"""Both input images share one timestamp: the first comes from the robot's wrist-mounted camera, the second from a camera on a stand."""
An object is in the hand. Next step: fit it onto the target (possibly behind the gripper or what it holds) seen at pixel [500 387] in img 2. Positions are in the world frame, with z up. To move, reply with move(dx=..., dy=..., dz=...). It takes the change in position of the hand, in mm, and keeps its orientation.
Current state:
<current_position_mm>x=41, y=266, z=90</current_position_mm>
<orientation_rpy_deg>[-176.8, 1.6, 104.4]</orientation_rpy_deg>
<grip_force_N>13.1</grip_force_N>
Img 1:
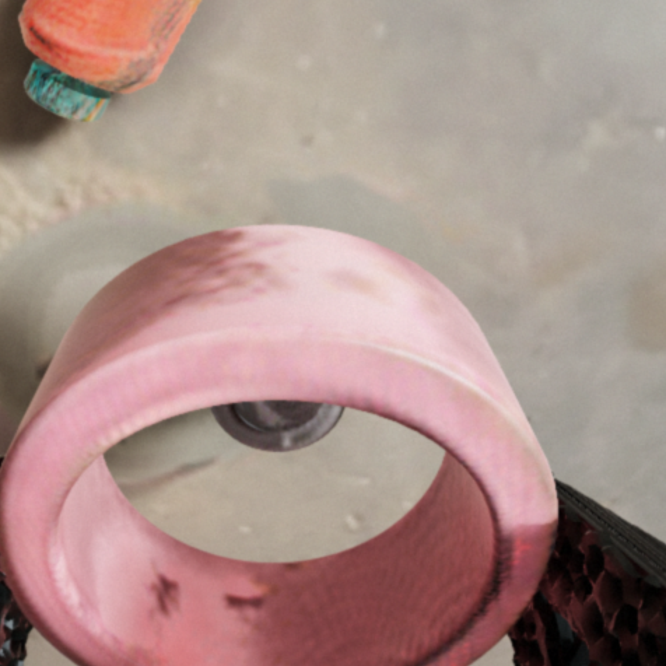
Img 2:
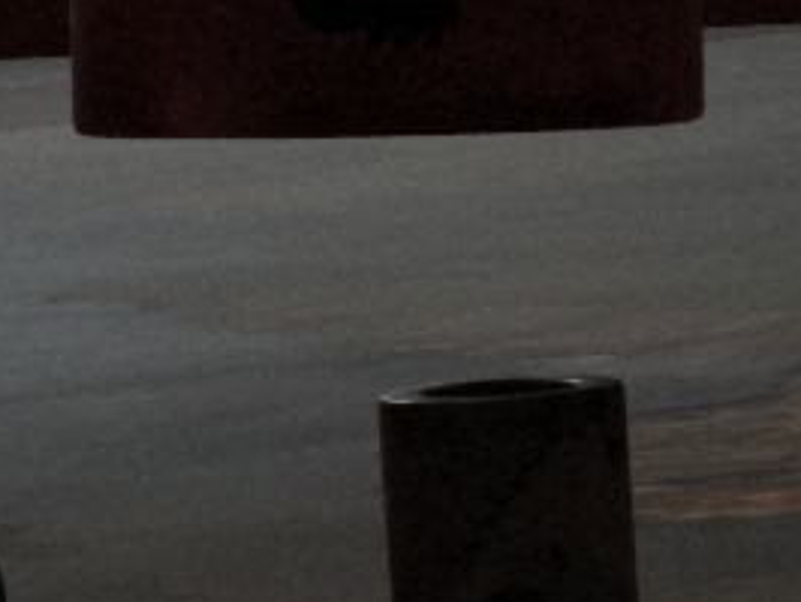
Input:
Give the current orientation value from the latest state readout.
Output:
[-176.8, 1.6, 104.4]
